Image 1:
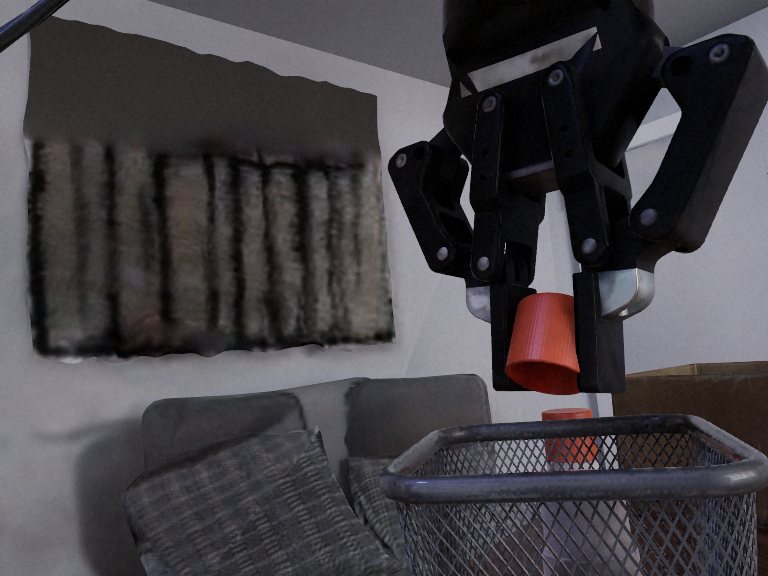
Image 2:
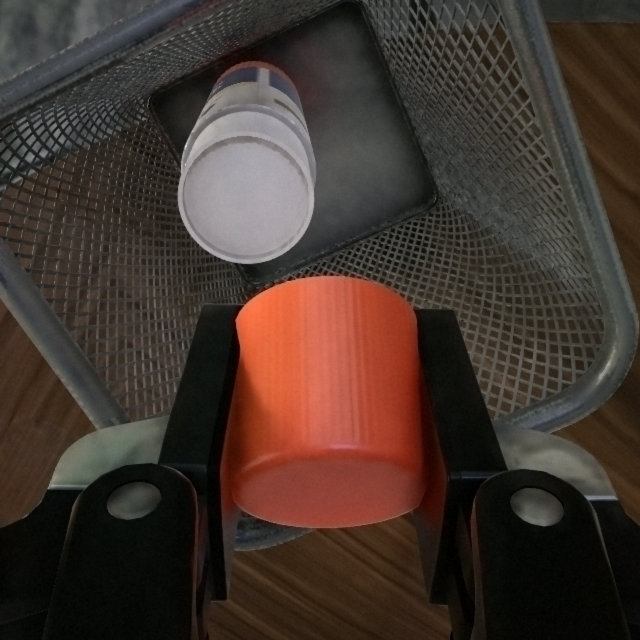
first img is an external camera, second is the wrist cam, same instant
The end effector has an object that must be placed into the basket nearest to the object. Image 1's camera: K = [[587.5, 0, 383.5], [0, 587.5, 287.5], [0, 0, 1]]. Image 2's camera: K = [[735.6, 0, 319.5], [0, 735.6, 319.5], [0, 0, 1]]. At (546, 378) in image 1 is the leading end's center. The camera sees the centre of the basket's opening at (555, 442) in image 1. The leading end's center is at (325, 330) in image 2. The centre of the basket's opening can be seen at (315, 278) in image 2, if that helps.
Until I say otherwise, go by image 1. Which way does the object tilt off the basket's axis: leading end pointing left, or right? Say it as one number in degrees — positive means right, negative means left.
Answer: -13
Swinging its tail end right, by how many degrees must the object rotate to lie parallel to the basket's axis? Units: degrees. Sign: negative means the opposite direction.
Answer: -13
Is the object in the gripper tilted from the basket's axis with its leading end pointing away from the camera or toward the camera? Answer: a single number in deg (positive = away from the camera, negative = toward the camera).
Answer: -27
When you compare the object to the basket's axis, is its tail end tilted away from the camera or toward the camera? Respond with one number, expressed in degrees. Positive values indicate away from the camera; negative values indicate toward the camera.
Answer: +27
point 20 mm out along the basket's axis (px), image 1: (548, 379)
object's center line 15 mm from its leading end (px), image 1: (552, 337)
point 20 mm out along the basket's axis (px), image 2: (320, 329)
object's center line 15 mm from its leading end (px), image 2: (329, 422)
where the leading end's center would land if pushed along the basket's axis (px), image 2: (320, 278)
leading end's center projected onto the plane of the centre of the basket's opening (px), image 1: (553, 441)
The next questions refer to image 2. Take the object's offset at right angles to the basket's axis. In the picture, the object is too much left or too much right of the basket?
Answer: Too much right
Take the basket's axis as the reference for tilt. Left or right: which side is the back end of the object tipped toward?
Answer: Left
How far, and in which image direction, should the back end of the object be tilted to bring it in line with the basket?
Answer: 3° to the right
